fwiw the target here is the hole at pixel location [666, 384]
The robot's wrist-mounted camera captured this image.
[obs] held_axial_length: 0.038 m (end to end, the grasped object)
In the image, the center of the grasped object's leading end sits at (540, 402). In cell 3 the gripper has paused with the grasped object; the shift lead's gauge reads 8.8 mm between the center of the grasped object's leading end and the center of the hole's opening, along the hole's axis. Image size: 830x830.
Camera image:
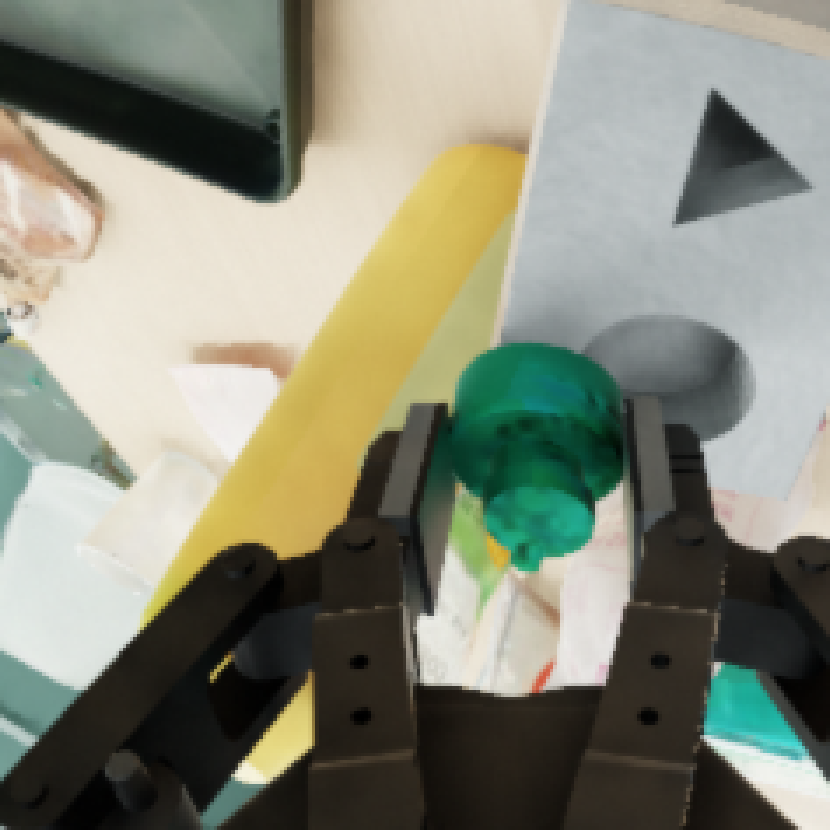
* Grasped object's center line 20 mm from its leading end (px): (539, 465)
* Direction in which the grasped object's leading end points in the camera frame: [0.02, -0.67, 0.74]
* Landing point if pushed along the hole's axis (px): (540, 379)
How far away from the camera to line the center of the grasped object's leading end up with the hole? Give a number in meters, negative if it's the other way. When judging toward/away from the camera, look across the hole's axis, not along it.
0.003
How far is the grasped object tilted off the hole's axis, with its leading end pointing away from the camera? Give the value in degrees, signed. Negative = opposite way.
-3
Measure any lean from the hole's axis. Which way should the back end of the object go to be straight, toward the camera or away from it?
Toward the camera, by 3°.
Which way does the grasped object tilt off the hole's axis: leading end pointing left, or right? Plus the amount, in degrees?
0 degrees
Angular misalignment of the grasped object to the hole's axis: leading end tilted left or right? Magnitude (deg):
0 degrees
